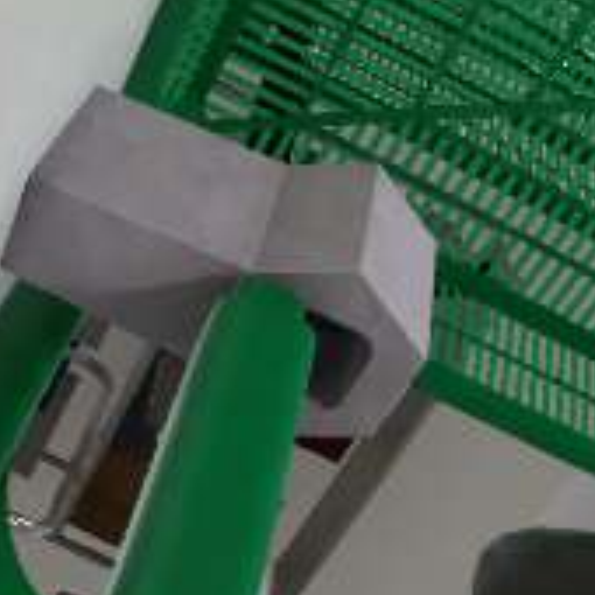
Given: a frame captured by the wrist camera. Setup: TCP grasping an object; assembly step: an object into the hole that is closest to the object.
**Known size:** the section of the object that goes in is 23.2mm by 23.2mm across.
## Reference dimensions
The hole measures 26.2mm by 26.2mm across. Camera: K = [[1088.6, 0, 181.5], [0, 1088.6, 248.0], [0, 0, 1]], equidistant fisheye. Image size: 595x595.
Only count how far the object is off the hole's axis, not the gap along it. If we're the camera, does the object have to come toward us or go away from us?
away from us
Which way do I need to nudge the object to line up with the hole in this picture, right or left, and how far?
Right, 12.4 mm
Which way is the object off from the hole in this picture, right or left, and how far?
Left, 12.4 mm
